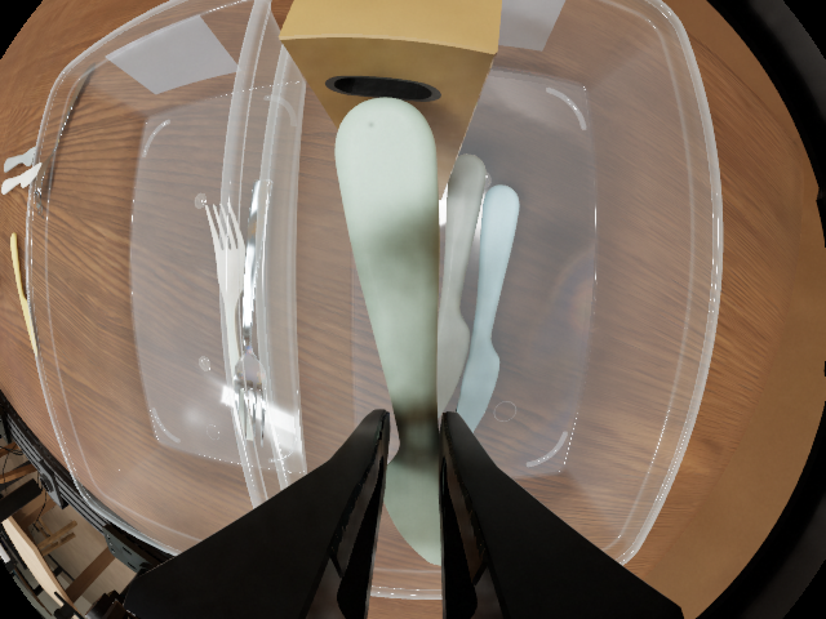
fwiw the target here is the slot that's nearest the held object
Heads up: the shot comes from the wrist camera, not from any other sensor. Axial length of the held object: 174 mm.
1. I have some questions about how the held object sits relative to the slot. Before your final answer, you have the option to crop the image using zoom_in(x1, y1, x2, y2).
zoom_in(90, 0, 530, 440)
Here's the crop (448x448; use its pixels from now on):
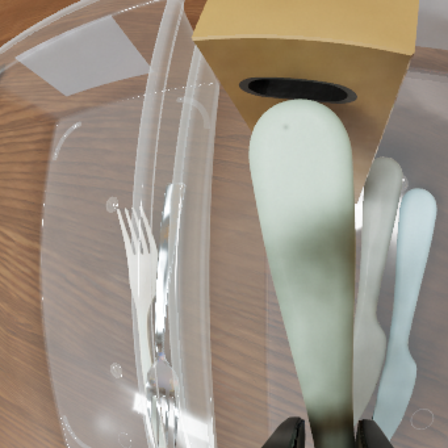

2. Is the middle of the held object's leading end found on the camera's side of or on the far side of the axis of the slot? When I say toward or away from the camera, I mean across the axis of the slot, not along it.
Camera's side

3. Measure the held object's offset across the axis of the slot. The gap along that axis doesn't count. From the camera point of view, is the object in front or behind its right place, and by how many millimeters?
In front, 2 mm

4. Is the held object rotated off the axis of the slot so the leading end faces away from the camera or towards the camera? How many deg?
Towards, 8°

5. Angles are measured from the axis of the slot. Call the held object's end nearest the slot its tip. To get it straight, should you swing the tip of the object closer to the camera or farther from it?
farther

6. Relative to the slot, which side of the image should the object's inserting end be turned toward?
Right

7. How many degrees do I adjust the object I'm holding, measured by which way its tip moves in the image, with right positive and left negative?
17°
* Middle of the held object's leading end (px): (292, 100)
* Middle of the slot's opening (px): (296, 89)
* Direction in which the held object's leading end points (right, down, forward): [-0.11, -0.94, -0.33]
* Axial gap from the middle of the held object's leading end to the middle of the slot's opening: 4 mm
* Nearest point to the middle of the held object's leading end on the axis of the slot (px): (293, 104)
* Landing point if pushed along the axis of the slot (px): (296, 85)
